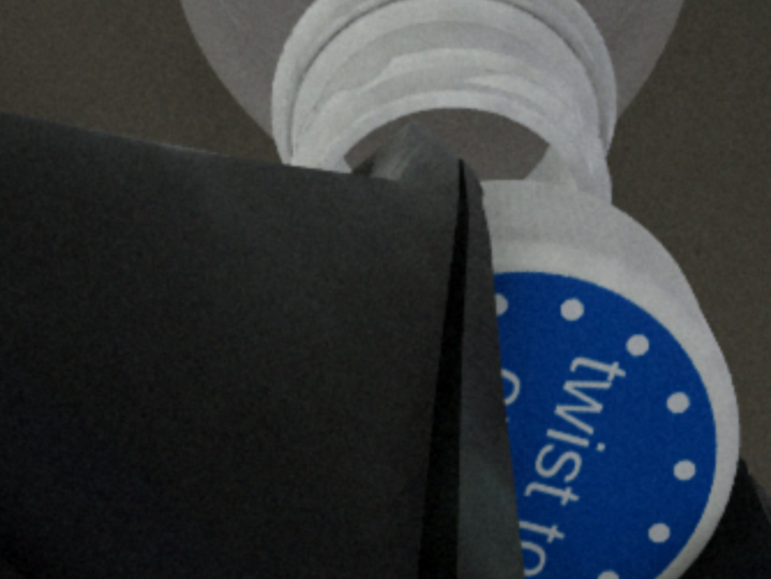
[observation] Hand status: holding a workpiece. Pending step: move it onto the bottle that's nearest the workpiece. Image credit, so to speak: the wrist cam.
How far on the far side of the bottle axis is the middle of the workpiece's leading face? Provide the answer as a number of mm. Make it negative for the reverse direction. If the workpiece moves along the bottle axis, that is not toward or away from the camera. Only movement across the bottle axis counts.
4
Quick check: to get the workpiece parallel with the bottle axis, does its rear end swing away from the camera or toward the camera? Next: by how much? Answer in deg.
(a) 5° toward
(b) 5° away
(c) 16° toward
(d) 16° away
d
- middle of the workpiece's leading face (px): (506, 373)
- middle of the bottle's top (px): (450, 228)
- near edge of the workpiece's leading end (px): (487, 179)
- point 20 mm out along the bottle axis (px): (462, 374)
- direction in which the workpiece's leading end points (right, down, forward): [0.00, -0.35, 0.94]
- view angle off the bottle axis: 32°
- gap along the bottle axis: 15 mm
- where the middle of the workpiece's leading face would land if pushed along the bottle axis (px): (493, 265)
